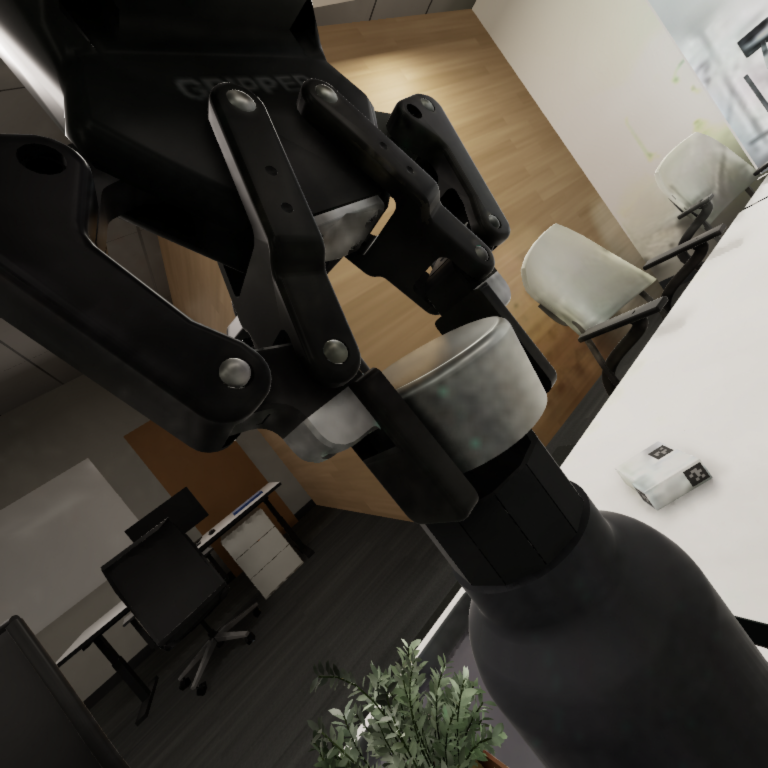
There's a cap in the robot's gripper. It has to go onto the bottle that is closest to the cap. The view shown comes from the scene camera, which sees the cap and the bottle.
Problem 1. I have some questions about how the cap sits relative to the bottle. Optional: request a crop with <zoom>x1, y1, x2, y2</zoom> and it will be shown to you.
<zoom>340, 240, 640, 540</zoom>
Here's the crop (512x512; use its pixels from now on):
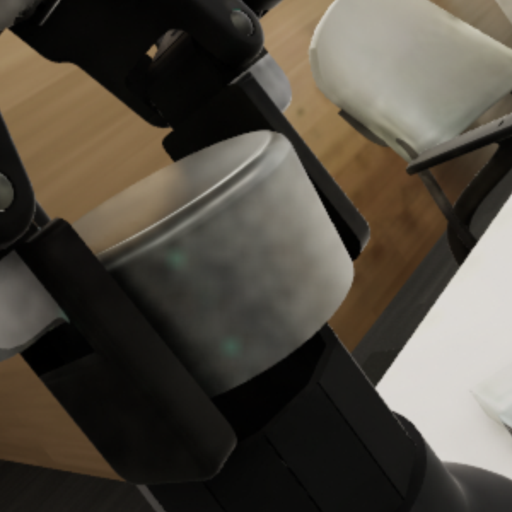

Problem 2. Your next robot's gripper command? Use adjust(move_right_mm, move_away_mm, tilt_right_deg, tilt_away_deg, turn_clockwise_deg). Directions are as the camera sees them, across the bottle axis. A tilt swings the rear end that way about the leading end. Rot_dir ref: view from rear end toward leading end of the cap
adjust(-5.1, 2.6, -6, 6, 0)

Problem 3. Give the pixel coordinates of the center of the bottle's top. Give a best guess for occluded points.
(222, 392)

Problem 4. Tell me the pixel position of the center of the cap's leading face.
(207, 323)

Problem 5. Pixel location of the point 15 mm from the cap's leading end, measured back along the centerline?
(165, 248)

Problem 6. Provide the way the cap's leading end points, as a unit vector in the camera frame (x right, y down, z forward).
[0.51, 0.85, 0.16]

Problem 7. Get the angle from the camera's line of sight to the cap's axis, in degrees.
69 degrees

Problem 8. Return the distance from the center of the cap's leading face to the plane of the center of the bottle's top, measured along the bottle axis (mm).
12.3 mm

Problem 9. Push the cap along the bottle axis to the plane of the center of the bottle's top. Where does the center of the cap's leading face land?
(249, 379)
